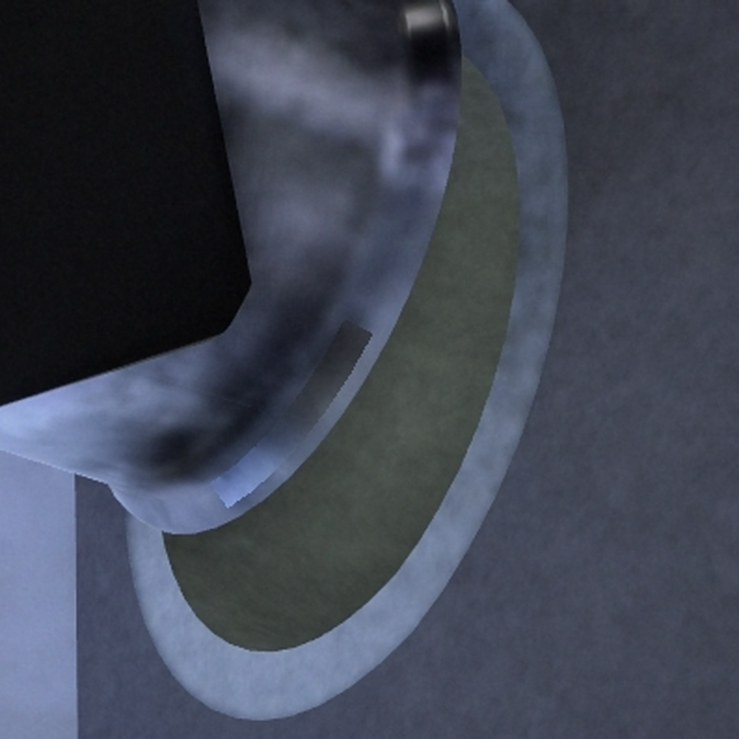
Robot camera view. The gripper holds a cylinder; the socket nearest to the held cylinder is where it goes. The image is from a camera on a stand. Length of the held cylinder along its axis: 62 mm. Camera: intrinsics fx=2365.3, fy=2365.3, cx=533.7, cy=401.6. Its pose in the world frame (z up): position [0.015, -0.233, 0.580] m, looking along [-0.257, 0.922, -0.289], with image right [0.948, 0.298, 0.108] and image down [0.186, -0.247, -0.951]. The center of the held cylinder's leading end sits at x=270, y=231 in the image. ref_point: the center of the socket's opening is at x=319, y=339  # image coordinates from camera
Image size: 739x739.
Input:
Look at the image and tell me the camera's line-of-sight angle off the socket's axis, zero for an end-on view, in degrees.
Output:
60°

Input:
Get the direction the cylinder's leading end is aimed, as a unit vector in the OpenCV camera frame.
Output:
[0.79, 0.27, 0.56]

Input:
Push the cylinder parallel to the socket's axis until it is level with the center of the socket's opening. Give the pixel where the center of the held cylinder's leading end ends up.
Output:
x=338, y=251

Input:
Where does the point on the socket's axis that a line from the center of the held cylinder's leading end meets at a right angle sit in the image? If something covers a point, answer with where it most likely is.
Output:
x=250, y=321

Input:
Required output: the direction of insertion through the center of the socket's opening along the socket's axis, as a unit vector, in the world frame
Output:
[0.64, 0.72, -0.28]

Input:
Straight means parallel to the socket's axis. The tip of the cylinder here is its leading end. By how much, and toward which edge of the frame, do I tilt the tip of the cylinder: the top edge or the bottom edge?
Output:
3° toward the top edge

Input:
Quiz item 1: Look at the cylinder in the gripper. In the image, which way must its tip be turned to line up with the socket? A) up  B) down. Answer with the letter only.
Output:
A

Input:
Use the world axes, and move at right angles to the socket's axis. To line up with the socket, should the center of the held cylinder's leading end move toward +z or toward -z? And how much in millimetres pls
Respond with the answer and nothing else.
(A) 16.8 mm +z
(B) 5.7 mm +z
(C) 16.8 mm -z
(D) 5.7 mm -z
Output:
D

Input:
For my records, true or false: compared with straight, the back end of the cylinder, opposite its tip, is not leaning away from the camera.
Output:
False
